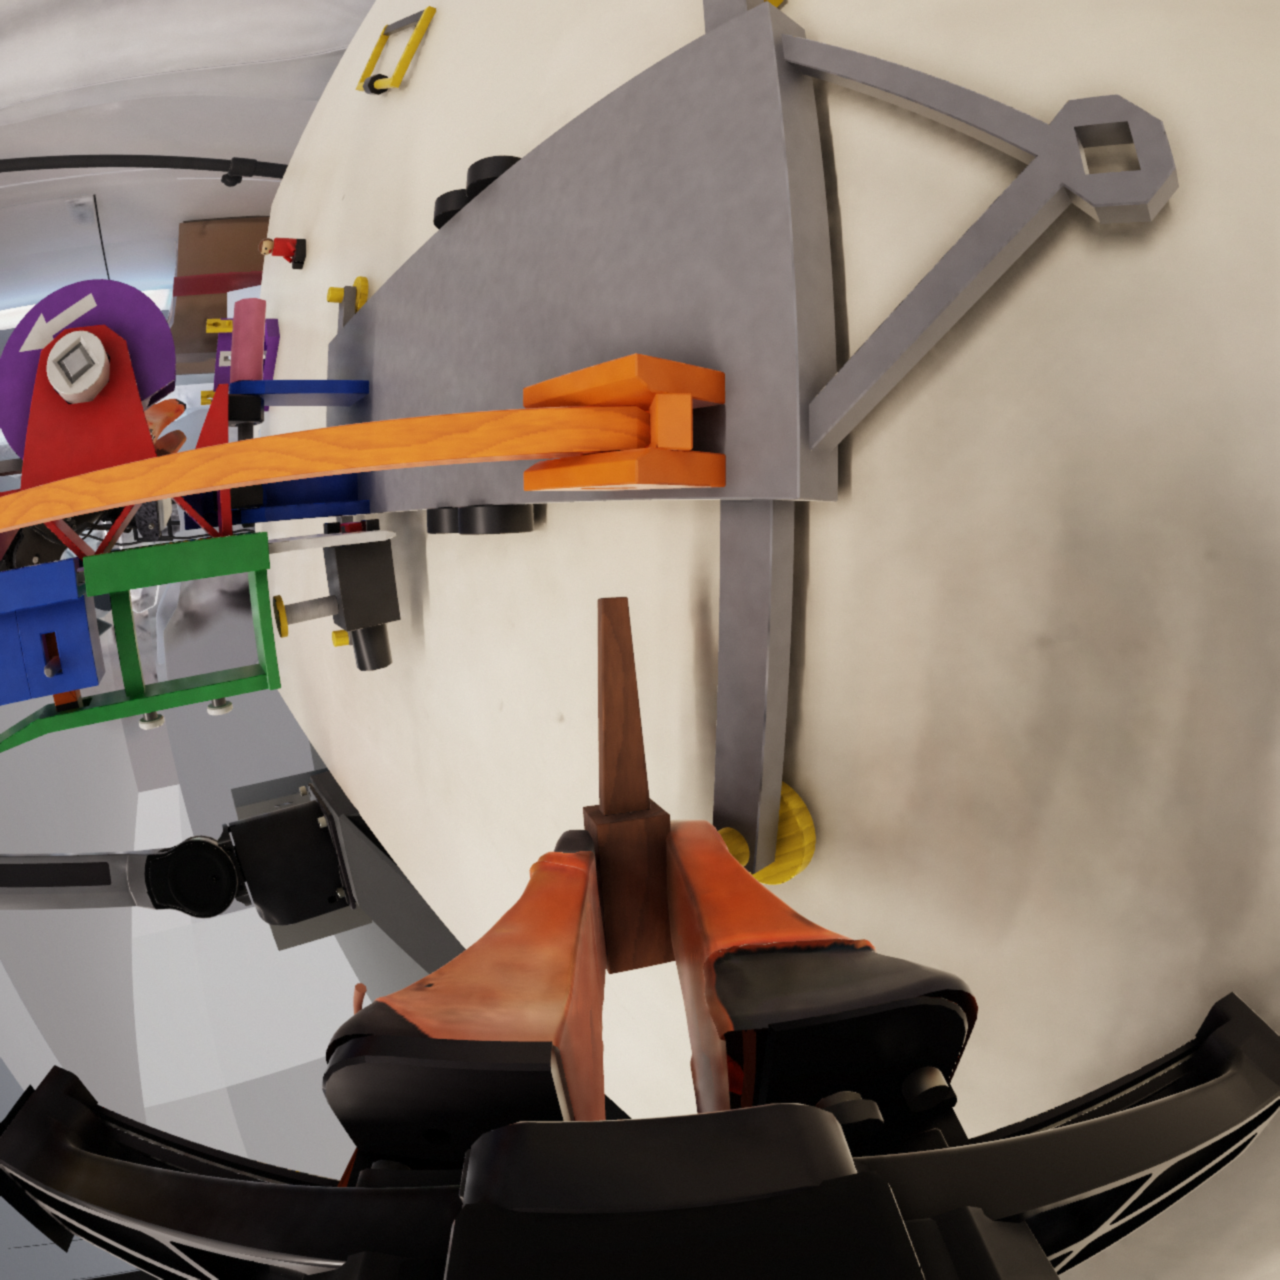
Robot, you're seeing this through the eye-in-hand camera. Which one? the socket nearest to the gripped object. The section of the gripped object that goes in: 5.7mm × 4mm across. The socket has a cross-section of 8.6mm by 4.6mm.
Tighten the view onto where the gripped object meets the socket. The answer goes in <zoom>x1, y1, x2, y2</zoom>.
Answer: <zoom>430, 400, 750, 720</zoom>
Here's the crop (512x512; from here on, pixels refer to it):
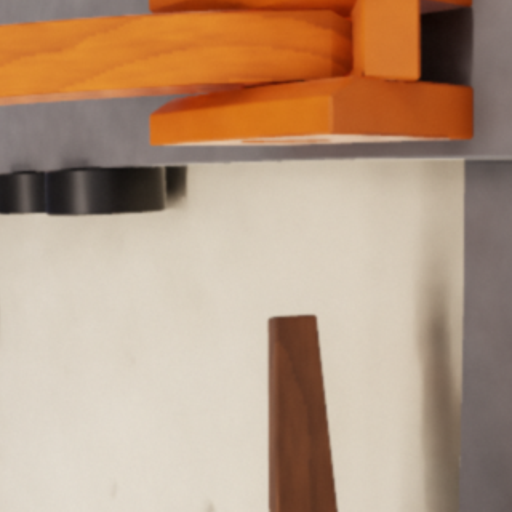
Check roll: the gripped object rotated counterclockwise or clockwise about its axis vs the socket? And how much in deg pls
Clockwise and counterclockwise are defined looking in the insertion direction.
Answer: 15° clockwise
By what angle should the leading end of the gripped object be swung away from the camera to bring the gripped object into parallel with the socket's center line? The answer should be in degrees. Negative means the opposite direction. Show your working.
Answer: If it were straight, the gripped object would be seen about 98° from end-on
It's seen about 88° from end-on
Its rear end leans 98 - 88 = 10° towards the camera, so its leading end points away from the camera
Answer: -10
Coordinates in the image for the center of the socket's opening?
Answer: (284, 140)
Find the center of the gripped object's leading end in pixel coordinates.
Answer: (291, 316)
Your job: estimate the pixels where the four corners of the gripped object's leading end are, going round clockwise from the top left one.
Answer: (266, 317), (274, 316), (317, 314), (308, 315)
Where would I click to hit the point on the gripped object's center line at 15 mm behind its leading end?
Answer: (299, 447)
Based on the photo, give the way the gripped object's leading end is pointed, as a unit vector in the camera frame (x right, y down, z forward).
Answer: [-0.05, -1.00, -0.04]
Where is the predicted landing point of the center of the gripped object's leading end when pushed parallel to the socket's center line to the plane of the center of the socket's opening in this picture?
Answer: (286, 140)
